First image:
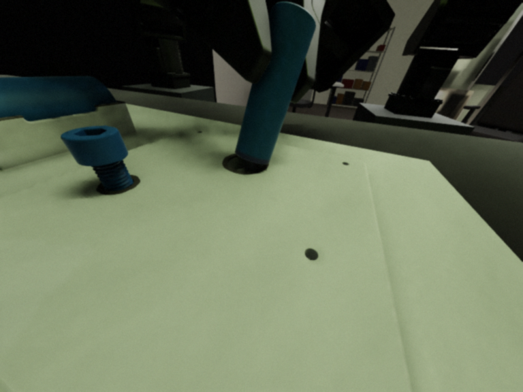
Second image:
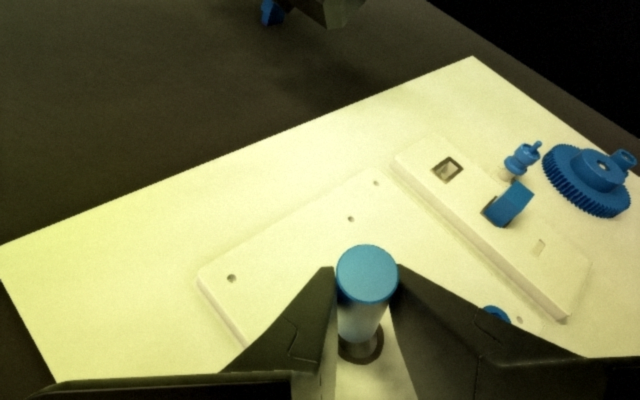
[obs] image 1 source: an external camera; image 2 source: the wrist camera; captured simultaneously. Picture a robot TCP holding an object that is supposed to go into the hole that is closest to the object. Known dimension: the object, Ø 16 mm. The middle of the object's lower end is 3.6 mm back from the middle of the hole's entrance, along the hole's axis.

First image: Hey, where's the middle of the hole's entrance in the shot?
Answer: [245, 162]
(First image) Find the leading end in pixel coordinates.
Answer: [252, 158]
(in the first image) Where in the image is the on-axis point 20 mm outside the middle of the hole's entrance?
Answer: [246, 116]
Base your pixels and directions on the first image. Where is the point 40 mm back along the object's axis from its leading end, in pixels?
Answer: [284, 51]
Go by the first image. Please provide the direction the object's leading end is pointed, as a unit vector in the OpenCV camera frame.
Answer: [-0.31, 0.87, 0.40]
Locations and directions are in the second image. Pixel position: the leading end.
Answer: [355, 320]
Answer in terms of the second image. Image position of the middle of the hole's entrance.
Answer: [357, 333]
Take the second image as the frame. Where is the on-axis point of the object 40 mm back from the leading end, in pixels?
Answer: [364, 284]
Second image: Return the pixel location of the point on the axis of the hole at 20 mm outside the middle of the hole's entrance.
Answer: [379, 315]
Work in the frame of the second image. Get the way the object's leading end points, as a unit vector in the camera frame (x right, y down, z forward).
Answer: [0.02, 0.54, 0.84]
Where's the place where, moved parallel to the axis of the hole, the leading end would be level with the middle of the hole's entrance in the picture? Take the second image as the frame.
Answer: [352, 323]
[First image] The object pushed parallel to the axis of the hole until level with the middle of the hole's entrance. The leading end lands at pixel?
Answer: [251, 165]
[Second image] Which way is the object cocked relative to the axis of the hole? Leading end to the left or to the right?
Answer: Right
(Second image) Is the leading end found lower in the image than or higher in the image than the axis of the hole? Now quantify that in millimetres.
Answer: Higher, 3.6 mm
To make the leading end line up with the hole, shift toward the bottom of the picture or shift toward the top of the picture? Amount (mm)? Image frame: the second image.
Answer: Down, 3.6 mm
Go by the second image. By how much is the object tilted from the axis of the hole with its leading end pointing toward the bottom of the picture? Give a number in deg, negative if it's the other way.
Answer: -5.8
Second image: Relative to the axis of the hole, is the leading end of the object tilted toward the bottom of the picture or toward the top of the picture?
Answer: Up
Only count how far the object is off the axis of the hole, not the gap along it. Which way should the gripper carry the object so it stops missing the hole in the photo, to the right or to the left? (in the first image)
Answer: It should carry it to the left.
